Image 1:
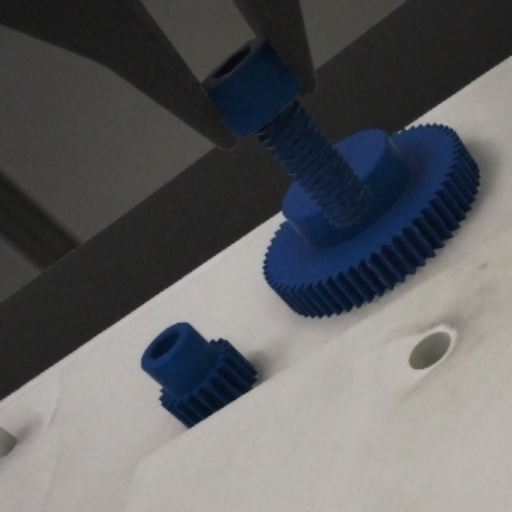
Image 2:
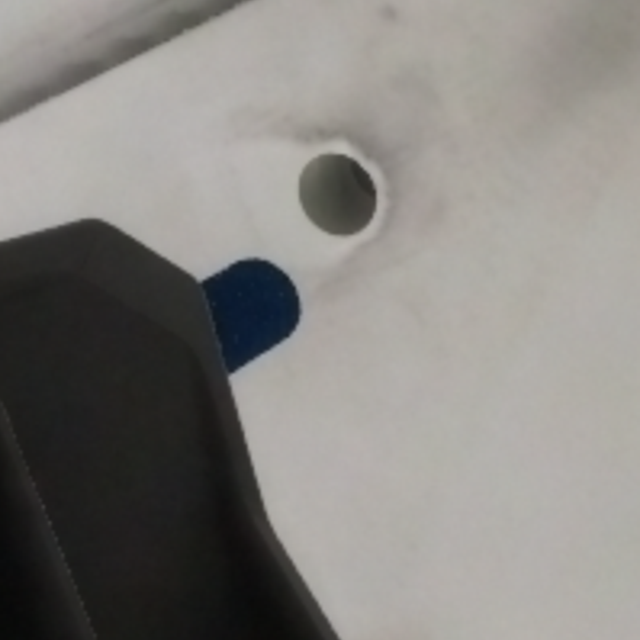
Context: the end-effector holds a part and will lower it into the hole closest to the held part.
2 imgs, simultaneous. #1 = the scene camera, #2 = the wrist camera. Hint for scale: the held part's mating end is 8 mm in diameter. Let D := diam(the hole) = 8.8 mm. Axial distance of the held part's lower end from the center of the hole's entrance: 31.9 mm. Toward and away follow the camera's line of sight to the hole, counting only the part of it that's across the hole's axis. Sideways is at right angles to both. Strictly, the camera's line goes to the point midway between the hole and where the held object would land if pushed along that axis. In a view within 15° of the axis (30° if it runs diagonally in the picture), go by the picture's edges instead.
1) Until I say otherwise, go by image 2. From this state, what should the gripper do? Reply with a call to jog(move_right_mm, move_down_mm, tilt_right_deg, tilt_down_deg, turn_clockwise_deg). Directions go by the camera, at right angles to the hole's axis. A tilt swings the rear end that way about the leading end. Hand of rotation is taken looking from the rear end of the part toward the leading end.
jog(-7.2, -0.3, 2, 0, 0)
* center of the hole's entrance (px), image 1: (429, 349)
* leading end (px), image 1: (354, 211)
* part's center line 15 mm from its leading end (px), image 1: (291, 136)
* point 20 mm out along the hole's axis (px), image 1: (365, 272)
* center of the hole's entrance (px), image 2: (336, 194)
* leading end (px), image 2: (261, 300)
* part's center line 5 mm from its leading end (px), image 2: (234, 316)
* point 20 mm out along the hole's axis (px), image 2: (250, 246)
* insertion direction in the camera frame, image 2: [0.54, -0.15, 0.83]
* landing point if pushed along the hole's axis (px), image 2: (399, 208)
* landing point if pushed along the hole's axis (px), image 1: (461, 344)
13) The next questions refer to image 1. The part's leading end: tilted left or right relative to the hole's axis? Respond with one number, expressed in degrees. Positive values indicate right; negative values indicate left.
1
